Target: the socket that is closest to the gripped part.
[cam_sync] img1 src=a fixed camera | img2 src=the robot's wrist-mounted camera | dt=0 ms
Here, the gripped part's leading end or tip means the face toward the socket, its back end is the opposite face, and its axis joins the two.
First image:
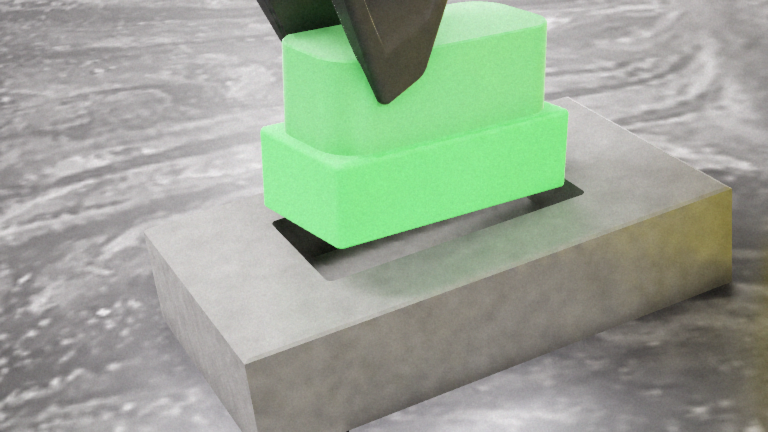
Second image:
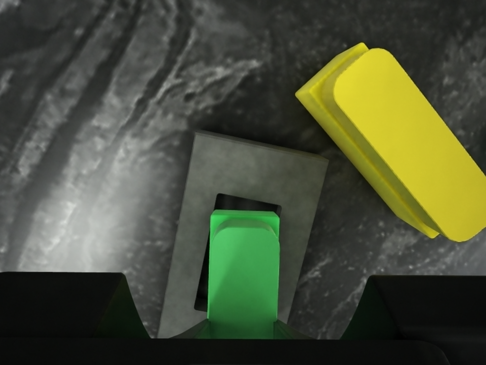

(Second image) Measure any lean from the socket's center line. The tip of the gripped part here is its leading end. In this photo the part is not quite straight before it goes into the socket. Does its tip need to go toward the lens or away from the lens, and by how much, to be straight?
Toward the lens, 9°

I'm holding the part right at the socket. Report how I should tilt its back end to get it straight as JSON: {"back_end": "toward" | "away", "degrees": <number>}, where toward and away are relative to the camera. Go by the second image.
{"back_end": "away", "degrees": 9}

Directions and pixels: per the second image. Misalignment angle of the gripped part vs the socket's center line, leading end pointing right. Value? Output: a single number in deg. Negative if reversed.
0

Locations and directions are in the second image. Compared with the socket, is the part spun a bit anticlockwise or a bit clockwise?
anticlockwise

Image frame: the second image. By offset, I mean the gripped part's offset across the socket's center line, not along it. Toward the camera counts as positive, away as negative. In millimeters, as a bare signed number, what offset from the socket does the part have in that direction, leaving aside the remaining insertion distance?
-4.6

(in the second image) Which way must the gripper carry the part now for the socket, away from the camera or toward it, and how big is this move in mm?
Toward the camera, 4.6 mm.

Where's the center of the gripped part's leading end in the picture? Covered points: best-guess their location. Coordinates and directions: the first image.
(416, 194)

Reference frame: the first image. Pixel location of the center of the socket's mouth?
(427, 207)

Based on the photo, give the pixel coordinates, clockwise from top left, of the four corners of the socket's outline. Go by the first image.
(269, 222), (511, 143), (586, 193), (328, 282)

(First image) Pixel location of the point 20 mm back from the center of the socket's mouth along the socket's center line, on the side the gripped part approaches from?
(418, 129)

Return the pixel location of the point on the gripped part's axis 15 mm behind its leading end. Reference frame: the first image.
(417, 132)

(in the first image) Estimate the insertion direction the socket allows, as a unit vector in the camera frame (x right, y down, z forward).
[0.11, 0.88, 0.47]

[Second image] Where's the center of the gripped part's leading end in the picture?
(242, 272)

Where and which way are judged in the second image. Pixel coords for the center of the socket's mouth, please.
(236, 259)

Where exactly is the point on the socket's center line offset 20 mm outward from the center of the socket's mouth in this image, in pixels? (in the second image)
(237, 276)

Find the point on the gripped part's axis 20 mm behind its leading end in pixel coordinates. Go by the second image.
(242, 285)

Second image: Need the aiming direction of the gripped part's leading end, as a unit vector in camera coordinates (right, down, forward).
[-0.02, -0.05, 1.00]

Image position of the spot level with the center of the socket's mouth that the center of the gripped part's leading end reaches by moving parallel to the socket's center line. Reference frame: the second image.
(241, 267)

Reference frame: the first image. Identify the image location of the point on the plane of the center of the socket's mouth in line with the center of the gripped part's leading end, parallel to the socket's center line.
(419, 218)
